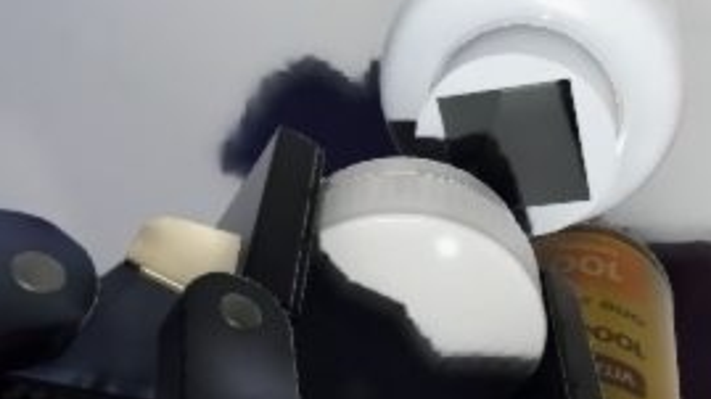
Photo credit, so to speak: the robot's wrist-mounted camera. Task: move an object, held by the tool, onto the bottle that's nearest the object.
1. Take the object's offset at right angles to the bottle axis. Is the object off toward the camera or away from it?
away
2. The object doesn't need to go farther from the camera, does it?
No, it doesn't.
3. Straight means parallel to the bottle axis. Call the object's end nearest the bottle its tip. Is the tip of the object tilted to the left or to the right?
The tip is tilted to the left.
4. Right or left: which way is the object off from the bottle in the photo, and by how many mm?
Left, 11 mm
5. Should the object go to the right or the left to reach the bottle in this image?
The right
